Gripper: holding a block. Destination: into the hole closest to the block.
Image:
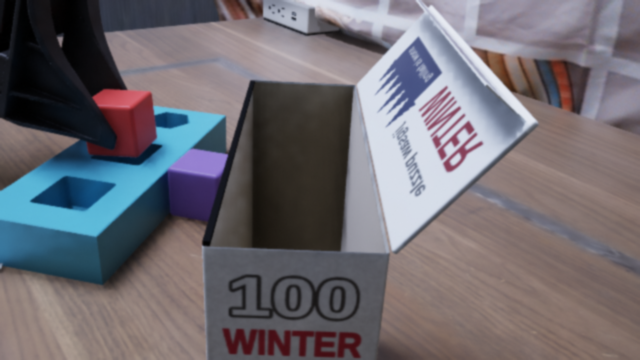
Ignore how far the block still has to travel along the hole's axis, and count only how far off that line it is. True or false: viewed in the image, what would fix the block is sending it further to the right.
True

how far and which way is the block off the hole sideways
2.3 mm left

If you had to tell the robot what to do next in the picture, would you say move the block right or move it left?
I'd say move it right.

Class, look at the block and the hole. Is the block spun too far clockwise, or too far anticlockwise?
anticlockwise

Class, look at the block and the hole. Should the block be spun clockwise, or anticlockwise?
clockwise

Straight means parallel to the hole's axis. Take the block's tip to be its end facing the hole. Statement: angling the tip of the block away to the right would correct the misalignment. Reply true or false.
false

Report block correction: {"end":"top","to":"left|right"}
{"end":"top","to":"right"}
